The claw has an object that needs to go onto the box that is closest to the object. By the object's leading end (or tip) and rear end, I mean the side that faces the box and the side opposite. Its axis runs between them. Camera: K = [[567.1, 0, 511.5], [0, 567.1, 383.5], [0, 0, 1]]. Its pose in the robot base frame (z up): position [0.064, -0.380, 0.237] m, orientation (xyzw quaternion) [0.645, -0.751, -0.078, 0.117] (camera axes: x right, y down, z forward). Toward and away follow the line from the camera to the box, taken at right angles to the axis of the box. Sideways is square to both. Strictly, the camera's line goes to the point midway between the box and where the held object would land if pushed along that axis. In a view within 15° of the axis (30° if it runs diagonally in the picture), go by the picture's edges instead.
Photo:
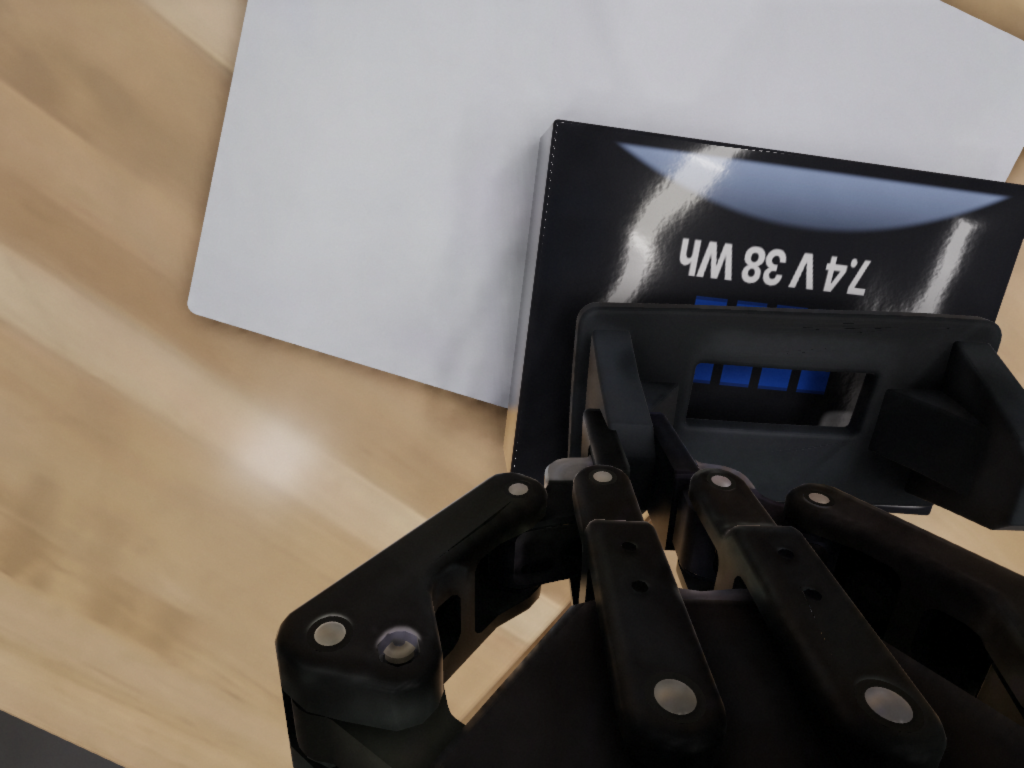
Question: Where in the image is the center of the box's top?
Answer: (767, 342)
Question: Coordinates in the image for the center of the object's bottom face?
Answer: (764, 401)
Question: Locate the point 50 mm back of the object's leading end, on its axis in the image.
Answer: (839, 475)
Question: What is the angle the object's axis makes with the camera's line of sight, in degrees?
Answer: 33 degrees
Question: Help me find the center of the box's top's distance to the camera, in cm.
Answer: 22.5 cm
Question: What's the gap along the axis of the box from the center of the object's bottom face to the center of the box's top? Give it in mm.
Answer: 11.4 mm
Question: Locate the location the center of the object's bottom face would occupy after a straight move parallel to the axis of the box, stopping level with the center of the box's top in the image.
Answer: (749, 392)
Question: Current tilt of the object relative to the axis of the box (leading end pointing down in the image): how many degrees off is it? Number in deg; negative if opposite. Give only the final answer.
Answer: -8
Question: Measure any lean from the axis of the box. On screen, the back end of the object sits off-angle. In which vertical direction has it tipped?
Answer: Down
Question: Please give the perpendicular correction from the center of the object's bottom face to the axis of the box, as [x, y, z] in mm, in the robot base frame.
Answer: [17.8, -7.2, 0.0]
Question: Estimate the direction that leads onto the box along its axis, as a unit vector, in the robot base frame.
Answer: [0.00, 0.00, -1.00]
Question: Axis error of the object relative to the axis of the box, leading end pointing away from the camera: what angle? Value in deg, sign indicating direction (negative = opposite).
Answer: 2
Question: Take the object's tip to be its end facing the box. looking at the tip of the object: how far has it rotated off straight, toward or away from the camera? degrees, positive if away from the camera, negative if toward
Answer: +2°
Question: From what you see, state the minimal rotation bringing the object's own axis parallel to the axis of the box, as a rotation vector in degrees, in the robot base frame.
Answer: [6, 5, 0]
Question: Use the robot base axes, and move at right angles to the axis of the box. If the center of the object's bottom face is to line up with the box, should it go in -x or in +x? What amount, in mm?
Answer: +x, 17.8 mm
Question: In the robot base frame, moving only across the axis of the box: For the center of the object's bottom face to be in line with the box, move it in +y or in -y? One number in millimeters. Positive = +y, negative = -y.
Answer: -7.2
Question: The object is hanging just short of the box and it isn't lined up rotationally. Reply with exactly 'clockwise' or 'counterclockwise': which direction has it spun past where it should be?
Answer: counterclockwise
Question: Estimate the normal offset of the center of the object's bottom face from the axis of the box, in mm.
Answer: 19.2 mm
